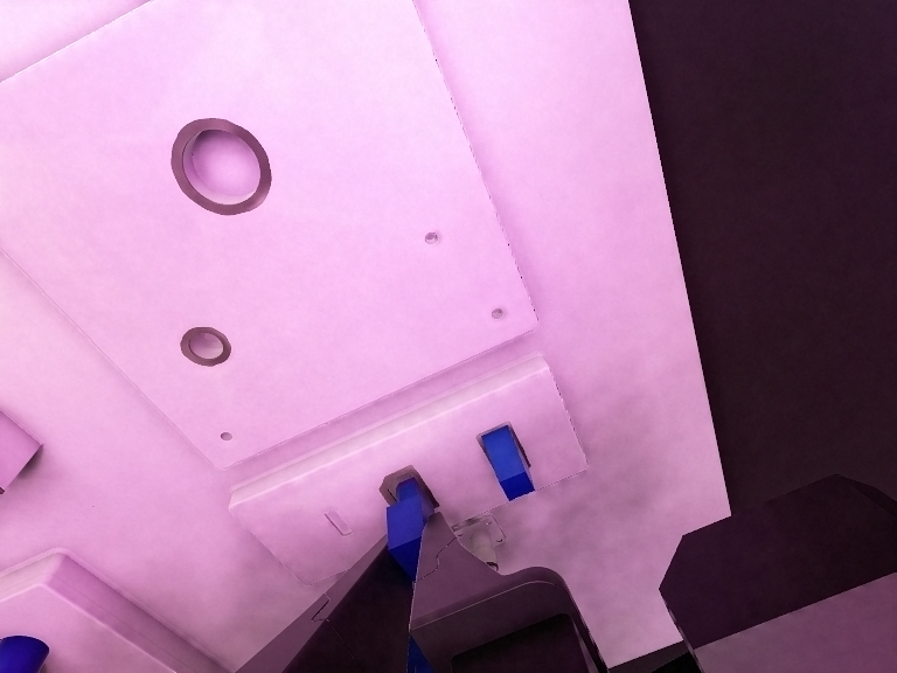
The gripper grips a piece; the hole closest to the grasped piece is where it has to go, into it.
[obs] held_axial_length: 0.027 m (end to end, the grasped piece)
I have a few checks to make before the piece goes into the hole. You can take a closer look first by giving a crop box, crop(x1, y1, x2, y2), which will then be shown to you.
crop(330, 440, 470, 580)
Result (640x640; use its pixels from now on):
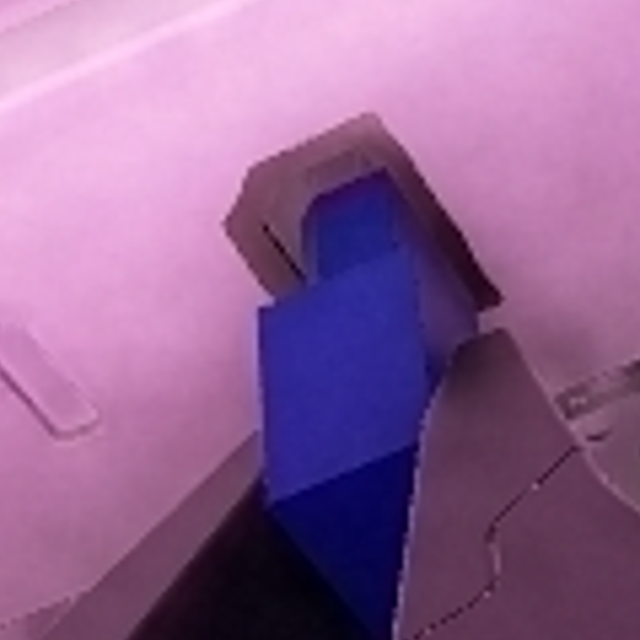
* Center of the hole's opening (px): (353, 247)
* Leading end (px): (383, 255)
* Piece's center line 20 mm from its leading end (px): (408, 475)
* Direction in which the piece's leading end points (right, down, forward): [-0.14, -0.49, 0.86]
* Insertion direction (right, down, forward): [-0.14, -0.49, 0.86]
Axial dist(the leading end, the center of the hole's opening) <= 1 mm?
Yes
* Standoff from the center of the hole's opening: 0.7 mm
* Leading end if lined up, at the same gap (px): (354, 254)
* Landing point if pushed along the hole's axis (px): (382, 248)
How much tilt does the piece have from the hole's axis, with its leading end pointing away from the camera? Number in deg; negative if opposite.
0
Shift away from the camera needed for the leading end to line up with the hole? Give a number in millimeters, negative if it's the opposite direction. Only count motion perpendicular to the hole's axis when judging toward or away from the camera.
-0.5
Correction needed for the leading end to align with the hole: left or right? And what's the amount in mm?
Left, 2.2 mm
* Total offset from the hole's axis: 2.2 mm
